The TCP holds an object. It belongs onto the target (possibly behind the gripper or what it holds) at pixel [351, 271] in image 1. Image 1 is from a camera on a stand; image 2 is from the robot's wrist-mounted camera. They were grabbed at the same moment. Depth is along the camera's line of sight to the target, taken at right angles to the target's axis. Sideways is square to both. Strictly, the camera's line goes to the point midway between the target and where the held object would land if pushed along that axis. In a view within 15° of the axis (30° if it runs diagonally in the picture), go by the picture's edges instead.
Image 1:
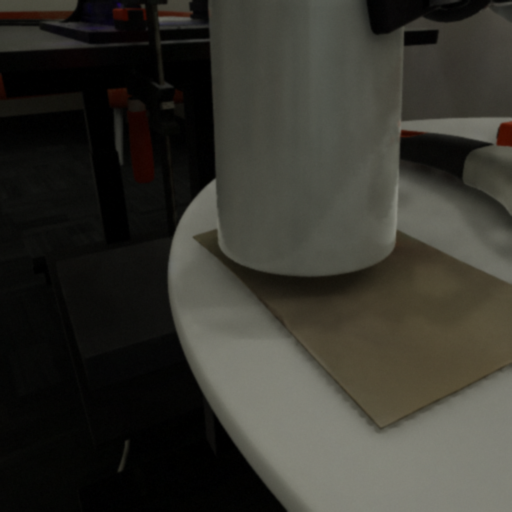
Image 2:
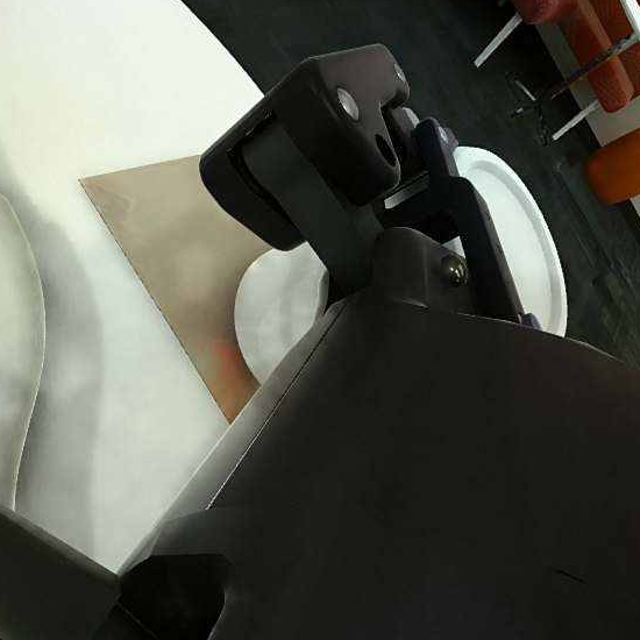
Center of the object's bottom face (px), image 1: [304, 239]
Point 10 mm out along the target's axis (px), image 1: [353, 253]
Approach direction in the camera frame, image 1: [0.01, 0.89, 0.46]
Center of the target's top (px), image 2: [263, 289]
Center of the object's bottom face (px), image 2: [307, 326]
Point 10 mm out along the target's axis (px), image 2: [272, 282]
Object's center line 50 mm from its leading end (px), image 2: [370, 302]
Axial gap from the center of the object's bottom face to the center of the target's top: 7 mm
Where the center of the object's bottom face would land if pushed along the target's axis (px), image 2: [300, 329]
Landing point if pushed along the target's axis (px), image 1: [304, 251]
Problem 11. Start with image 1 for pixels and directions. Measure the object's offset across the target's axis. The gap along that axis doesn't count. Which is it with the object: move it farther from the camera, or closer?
Move it closer to the camera, 19 mm.
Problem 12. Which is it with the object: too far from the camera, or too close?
Too far from the camera, 19 mm.
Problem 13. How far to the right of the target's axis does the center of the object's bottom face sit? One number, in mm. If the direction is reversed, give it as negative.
-25
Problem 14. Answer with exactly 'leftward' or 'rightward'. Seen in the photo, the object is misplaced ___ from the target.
leftward
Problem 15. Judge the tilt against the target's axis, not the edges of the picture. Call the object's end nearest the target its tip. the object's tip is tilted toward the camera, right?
yes
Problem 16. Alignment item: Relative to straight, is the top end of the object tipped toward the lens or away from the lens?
The top end is tipped 3° away from the lens.
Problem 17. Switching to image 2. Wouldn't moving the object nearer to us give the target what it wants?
Yes
